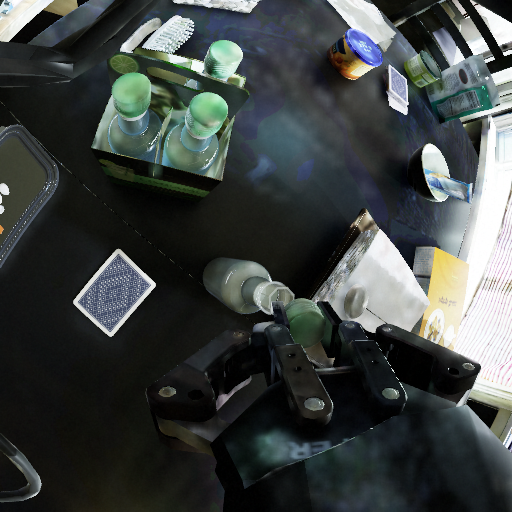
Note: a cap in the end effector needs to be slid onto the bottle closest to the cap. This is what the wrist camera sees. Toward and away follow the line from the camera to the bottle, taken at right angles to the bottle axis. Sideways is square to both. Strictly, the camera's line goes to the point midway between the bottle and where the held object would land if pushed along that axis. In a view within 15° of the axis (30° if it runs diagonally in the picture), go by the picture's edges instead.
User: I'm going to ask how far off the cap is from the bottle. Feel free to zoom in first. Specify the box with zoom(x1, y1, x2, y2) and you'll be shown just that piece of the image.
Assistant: zoom(240, 270, 340, 370)
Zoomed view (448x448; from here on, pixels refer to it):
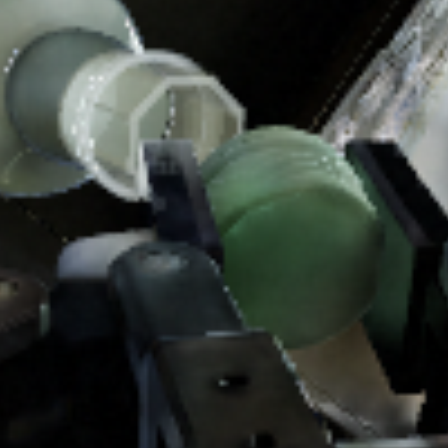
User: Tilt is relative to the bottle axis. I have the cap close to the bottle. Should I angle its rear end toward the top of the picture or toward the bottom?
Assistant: Top
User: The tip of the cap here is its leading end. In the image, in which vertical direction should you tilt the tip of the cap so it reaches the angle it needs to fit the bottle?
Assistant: Down
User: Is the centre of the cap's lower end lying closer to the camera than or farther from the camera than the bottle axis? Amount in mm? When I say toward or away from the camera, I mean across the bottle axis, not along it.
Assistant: farther, 9.7 mm
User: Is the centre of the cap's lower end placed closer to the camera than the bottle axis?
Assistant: no
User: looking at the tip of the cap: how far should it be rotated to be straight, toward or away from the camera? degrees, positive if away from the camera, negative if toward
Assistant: -14°
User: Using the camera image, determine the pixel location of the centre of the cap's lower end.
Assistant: (269, 206)
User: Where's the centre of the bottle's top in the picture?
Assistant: (187, 140)
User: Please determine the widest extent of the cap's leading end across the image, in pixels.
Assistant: 174 px
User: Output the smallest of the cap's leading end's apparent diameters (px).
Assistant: 151 px
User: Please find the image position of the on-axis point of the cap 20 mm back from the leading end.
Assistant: (296, 273)
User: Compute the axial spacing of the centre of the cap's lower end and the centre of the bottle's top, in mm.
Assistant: 12.4 mm
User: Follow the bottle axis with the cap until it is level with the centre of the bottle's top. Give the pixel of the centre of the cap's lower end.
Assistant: (226, 188)
